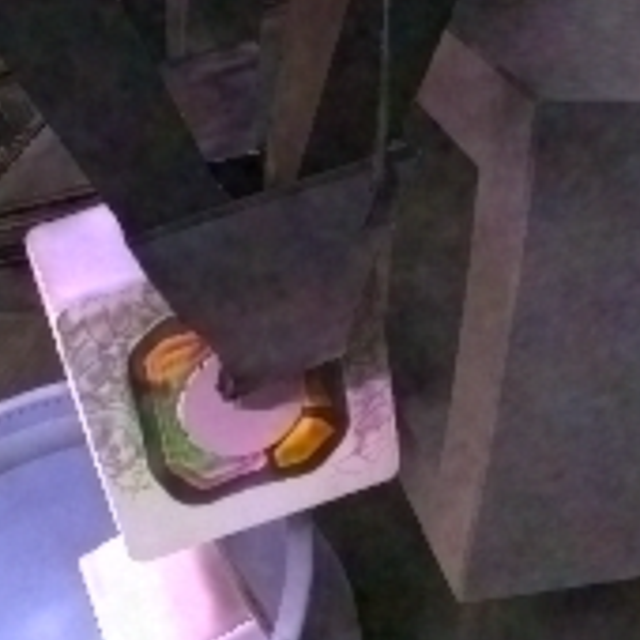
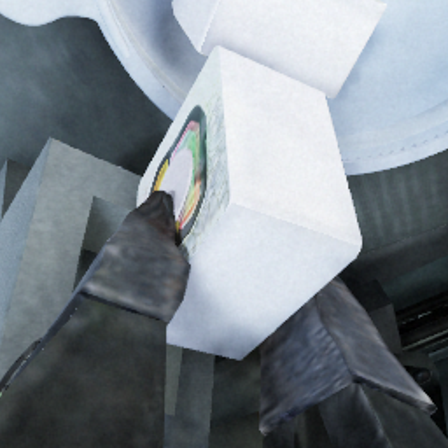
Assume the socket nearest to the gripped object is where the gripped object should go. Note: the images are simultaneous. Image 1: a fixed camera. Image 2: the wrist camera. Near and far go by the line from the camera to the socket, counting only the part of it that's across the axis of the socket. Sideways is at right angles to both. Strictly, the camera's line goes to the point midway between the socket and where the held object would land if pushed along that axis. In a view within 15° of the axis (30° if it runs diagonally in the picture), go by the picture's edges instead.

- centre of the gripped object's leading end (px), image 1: (353,311)
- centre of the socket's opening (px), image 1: (423,284)
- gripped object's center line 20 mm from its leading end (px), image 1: (206,358)
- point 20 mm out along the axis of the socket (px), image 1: (262,296)
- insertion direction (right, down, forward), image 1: [0.99, -0.11, 0.08]
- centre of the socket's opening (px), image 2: (132,301)
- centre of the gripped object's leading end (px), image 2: (184,269)
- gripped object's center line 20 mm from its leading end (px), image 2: (232,205)
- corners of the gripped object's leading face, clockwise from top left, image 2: (138,186), (226,215), (237,363), (129,339)
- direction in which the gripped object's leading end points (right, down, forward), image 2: [-0.43, 0.54, 0.73]
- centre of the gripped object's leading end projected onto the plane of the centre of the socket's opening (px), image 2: (169,279)
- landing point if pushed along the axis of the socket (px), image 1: (398,307)
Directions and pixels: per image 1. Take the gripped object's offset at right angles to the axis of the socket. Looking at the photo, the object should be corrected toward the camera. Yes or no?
Yes
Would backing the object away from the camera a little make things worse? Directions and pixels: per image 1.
Yes
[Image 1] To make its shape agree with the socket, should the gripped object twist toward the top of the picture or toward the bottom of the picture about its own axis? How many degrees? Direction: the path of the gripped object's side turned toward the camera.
0.4° down
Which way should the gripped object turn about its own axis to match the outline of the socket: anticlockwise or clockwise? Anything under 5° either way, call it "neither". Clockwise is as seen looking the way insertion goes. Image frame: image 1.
neither
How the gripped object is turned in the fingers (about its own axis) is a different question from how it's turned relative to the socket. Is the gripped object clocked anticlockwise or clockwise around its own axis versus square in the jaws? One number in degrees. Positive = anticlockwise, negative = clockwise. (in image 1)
+4.2
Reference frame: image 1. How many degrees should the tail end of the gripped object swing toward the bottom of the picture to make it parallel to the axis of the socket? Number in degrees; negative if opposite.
-12.6
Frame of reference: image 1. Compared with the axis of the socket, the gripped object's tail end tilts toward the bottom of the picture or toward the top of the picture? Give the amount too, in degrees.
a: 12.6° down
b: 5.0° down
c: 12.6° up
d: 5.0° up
a
